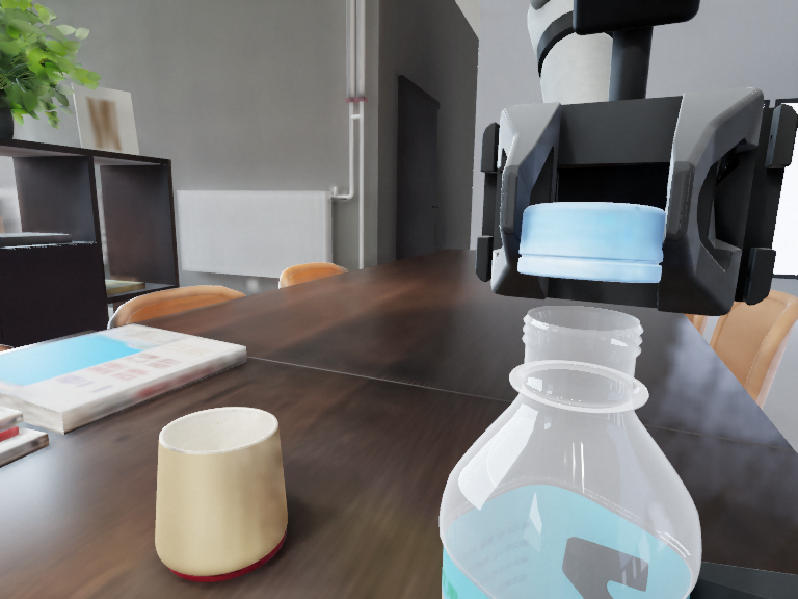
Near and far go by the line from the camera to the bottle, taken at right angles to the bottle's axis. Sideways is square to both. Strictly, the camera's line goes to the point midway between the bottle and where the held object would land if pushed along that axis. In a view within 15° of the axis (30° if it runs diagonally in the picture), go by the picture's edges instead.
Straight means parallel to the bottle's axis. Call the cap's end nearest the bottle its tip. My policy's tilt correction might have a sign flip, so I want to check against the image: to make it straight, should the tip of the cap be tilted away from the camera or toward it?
The tip should be tilted away from the camera.

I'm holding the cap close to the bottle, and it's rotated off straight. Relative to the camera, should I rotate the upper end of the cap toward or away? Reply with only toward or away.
toward

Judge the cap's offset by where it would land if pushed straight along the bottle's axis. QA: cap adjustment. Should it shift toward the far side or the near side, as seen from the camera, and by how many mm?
Far side, 2 mm
